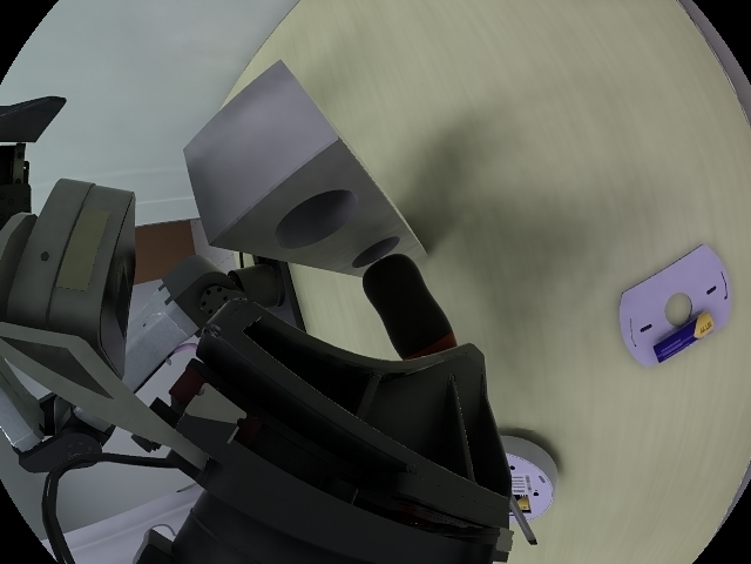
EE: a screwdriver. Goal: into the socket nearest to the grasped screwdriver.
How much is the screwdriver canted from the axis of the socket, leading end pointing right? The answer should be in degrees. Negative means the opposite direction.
1

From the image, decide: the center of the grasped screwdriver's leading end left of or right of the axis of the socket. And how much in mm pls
Left, 0.4 mm

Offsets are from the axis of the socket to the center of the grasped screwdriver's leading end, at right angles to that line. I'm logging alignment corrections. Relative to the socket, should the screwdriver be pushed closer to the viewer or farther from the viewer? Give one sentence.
It should be pushed farther from the viewer.

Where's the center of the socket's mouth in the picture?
(376, 252)

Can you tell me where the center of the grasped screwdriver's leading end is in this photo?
(380, 261)

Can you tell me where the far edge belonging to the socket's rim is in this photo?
(379, 258)

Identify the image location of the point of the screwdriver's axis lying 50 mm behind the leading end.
(429, 348)

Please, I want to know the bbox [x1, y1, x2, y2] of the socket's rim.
[351, 236, 399, 268]

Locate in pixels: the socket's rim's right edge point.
(399, 238)

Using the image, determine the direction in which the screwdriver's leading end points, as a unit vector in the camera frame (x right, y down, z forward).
[-0.48, -0.86, 0.19]

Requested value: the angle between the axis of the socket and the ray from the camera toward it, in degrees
74 degrees

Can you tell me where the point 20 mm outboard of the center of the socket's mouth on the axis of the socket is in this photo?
(394, 283)

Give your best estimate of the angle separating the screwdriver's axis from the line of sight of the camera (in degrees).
76 degrees

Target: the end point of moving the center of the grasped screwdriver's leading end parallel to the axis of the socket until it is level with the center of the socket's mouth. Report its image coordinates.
(373, 249)

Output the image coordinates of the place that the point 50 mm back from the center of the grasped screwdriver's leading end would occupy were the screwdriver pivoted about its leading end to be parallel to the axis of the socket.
(431, 346)
